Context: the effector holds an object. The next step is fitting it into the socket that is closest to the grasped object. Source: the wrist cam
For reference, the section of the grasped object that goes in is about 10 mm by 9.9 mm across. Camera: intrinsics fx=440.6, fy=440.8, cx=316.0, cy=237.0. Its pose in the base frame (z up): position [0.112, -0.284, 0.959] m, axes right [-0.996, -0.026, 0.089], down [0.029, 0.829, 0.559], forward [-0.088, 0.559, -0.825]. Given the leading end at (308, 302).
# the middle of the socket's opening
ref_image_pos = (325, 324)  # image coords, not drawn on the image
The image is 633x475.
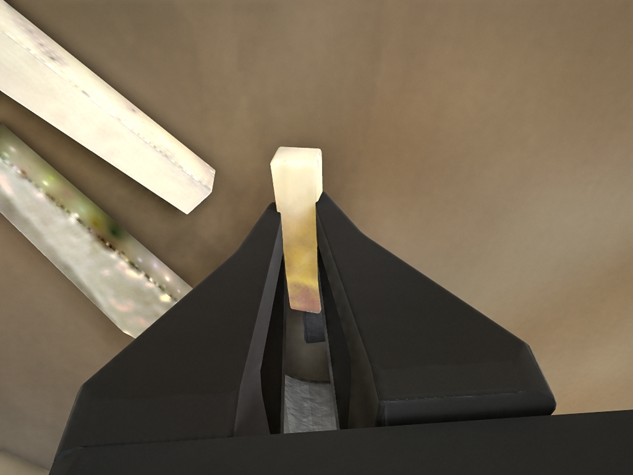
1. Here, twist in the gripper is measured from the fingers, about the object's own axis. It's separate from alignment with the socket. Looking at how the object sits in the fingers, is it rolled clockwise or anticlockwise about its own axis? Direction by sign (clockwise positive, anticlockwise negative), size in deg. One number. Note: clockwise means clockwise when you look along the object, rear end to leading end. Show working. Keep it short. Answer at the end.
Across its leading end, its midline runs from (294, 301) to (322, 303)
Square in the fingers, that would run from (293, 303) to (322, 301)
So it's rolled about 11° clockwise
Answer: 11
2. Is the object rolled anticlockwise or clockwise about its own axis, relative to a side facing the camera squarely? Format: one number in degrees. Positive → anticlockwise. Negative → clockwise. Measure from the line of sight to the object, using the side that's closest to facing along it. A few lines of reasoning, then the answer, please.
Across its leading end, its midline runs from (294, 301) to (322, 303)
Square to the camera, that would run from (293, 303) to (322, 301)
So it's rolled about 12° clockwise
Answer: -12
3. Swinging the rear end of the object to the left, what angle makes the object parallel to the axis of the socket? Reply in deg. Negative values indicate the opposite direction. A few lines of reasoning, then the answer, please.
Leading end at (308, 302)
30 mm back along its center line: (302, 215)
If it were straight, that would be at (301, 216)
The difference has a component of 0.7 px to the right
At about 3.86 px/mm, that's 0.7 / 3.86 = 0.2 mm
Its rear end leans asin(0.2 / 30) = 0° that way
Answer: 0
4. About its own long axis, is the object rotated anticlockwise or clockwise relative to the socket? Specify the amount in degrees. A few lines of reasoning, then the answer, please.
Across its leading end, its midline runs from (294, 301) to (322, 303)
Matched to the socket, that would run from (293, 303) to (322, 301)
So it's rolled about 13° clockwise
Answer: Clockwise, 13°
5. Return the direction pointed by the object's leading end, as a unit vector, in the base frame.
[-0.07, 1.00, 0.02]
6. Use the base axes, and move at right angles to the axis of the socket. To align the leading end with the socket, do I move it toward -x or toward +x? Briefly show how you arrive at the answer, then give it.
Move to the right ≈ 4.7 mm, along [-1.00, -0.08, 0.04]
Move further from the camera ≈ -2.9 mm, along [-0.04, 0.00, -1.00]
x: 4.7 × -1.0 + -2.9 × -0.04 = -4.6 mm
Answer: -x
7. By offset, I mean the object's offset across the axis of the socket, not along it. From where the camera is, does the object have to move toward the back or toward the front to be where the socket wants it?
front
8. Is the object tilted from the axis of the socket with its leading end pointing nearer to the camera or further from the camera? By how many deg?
Nearer, 1°
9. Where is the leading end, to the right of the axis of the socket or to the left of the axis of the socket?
Left
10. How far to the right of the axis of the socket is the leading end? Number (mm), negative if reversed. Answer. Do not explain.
-4.7
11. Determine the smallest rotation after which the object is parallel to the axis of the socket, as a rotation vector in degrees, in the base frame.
[-1, 0, 0]
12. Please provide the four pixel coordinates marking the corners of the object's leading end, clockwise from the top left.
(297, 290), (324, 292), (320, 314), (291, 313)
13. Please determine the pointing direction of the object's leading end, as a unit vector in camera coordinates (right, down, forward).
[0.04, 0.84, 0.55]
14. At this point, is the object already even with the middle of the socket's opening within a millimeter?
No
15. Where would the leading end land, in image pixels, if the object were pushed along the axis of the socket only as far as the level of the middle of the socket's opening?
(309, 318)
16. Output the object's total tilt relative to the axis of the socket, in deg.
1°
